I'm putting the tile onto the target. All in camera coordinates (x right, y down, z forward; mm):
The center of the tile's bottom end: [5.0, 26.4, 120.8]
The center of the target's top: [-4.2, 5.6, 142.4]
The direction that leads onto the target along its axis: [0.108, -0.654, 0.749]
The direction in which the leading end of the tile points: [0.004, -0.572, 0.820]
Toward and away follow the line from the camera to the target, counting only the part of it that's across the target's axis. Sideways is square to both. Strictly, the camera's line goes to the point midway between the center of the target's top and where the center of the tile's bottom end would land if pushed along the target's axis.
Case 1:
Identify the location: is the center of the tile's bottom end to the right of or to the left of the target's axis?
right
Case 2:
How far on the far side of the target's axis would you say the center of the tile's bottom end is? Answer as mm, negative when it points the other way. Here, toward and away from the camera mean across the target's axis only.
0.4
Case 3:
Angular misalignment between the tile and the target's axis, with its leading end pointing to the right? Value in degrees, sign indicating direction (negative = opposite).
-5
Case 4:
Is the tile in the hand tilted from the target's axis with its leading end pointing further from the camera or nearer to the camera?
further
